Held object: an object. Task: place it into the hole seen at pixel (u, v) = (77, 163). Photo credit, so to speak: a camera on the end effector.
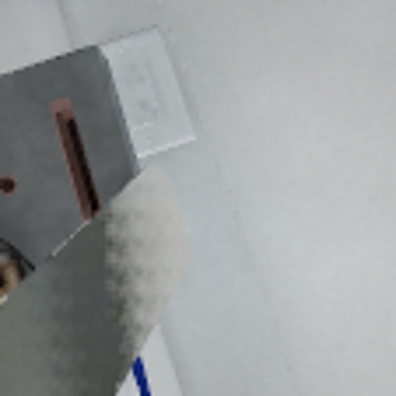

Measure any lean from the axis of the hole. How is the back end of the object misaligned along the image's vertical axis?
Tilted down

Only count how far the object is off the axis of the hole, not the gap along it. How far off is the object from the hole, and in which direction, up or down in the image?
11.5 mm down

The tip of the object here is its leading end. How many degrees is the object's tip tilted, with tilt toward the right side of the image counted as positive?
10°

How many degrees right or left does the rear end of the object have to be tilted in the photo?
10° right.

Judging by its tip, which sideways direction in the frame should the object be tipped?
Left

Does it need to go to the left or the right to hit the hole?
left

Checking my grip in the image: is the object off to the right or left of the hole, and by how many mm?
Right, 29.4 mm
